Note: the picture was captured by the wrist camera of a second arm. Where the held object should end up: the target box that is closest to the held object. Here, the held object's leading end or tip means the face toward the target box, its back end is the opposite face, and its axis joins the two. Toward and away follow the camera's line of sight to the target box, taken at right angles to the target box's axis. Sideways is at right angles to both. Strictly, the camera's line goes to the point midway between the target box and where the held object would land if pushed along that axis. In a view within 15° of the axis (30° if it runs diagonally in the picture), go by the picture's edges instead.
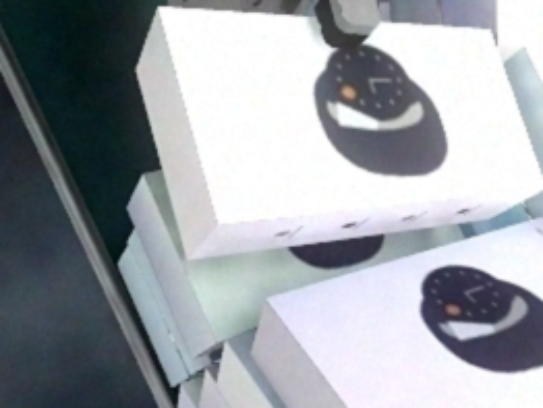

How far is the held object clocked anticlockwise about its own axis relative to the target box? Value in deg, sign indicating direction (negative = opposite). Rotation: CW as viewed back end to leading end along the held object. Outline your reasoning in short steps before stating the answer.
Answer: Across its leading end, its midline runs from [308, 73] to [358, 237]
Matched to the target box, that would run from [296, 73] to [369, 234]
So it's rolled about 9° clockwise
=> -9
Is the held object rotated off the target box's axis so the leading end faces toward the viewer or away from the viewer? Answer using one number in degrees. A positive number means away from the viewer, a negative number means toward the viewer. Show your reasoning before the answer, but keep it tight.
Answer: If it were straight, the held object would be seen about 44° from end-on
It's seen about 44° from end-on
Its back end leans 44 - 44 = 0°
=> 0
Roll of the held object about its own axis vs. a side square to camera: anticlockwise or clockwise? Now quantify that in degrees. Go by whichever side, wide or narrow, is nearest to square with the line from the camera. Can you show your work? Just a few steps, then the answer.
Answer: Across its leading end, its midline runs from [308, 73] to [358, 237]
Square to the camera, that would run from [271, 85] to [392, 219]
So it's rolled about 32° clockwise
=> Clockwise, 32 degrees
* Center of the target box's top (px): [325, 213]
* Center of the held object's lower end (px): [333, 153]
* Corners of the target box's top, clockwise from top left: [142, 172], [407, 113], [467, 244], [216, 344]
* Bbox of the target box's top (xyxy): [142, 113, 467, 344]
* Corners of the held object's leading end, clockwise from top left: [135, 70], [439, 75], [488, 219], [186, 260]
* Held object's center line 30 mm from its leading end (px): [372, 115]
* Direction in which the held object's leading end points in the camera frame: [-0.40, 0.22, 0.89]
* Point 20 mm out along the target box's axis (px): [347, 194]
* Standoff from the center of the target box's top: 27.8 mm
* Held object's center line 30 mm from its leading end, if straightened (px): [373, 115]
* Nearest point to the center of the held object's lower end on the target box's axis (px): [357, 186]
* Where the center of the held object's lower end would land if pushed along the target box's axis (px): [302, 183]
